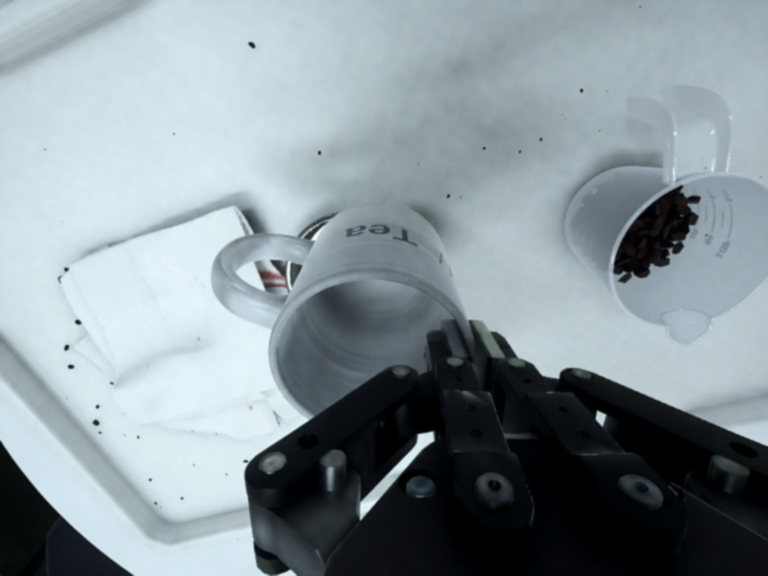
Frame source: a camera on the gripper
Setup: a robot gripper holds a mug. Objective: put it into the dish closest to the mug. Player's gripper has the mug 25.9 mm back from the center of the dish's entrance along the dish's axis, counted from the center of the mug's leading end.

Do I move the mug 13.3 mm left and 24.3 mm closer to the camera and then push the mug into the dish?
Not yet. That move goes the wrong way. Tilt the mug's tail end 2.6 degrees closer to the camera, pivoting on its leading end. Shift the mug 13.3 mm left and 24.3 mm farther from the camera. Then slide it straight in.
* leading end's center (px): [378, 266]
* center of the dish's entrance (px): [354, 281]
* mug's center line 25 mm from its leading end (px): [377, 285]
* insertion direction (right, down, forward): [0.03, -0.42, 0.91]
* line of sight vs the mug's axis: 24.4 degrees
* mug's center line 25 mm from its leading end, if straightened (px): [376, 283]
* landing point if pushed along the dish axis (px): [380, 252]
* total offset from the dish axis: 27.7 mm
